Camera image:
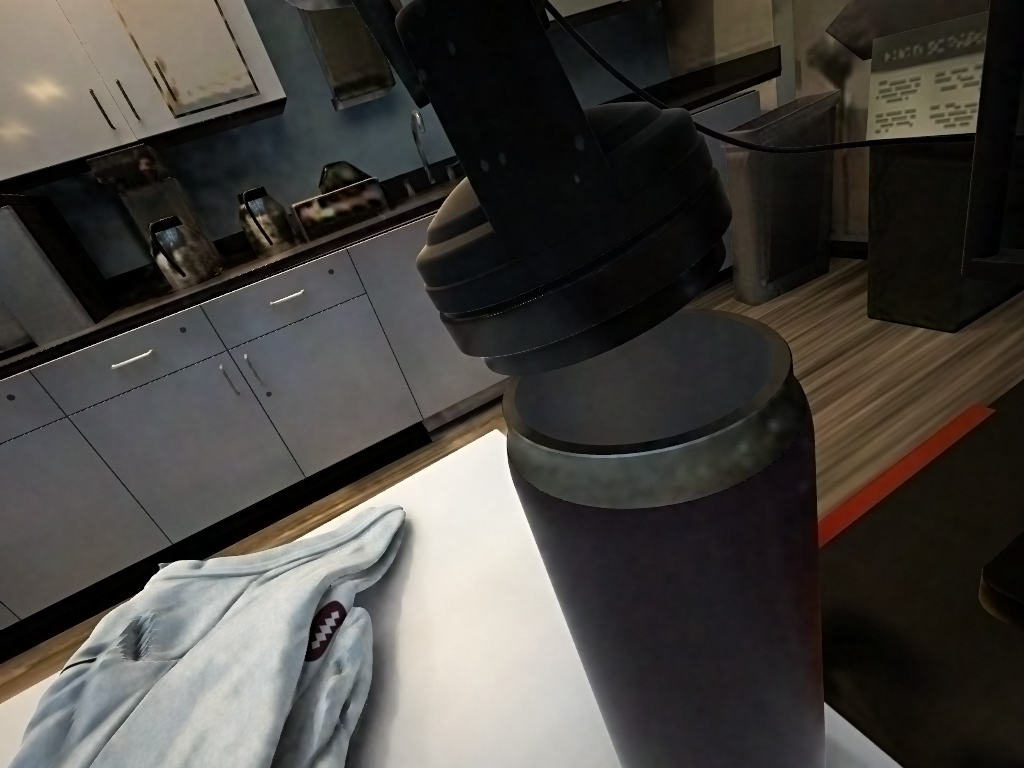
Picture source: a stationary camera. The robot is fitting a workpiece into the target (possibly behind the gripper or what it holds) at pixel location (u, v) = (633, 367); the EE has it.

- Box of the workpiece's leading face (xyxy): [484, 234, 725, 375]
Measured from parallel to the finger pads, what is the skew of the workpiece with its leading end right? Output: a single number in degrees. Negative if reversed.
0
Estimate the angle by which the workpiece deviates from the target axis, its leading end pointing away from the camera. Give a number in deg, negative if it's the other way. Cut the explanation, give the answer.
-1
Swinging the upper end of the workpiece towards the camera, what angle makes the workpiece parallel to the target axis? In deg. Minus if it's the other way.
1
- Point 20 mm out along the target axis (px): [619, 302]
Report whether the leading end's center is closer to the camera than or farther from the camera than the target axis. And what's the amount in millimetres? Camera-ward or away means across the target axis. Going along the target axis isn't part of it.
Farther, 5.4 mm
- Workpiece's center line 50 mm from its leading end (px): [507, 118]
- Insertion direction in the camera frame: [0.29, 0.85, 0.44]
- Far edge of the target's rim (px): [621, 320]
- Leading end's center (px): [594, 299]
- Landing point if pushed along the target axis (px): [610, 364]
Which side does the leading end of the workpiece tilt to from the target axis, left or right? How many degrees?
Right, 12°
